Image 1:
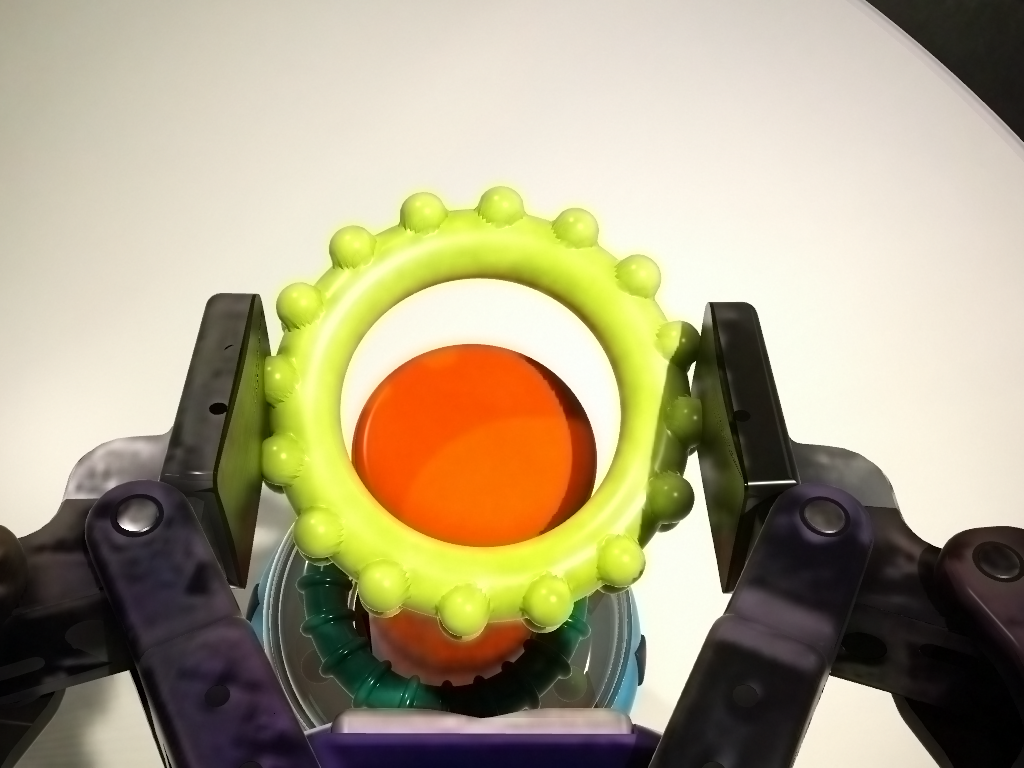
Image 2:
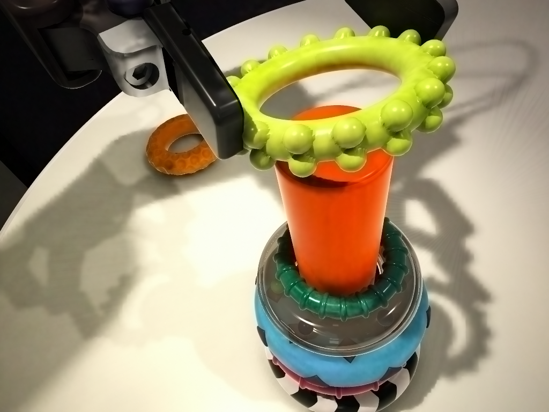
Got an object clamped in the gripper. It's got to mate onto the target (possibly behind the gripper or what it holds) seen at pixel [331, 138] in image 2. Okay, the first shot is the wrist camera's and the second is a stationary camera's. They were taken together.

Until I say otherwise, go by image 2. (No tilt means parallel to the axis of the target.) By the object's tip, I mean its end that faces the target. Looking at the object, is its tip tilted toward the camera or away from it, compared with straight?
toward
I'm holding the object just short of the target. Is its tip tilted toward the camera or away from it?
Toward the camera.
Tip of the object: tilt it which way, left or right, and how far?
5.2° to the left
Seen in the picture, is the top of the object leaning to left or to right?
left
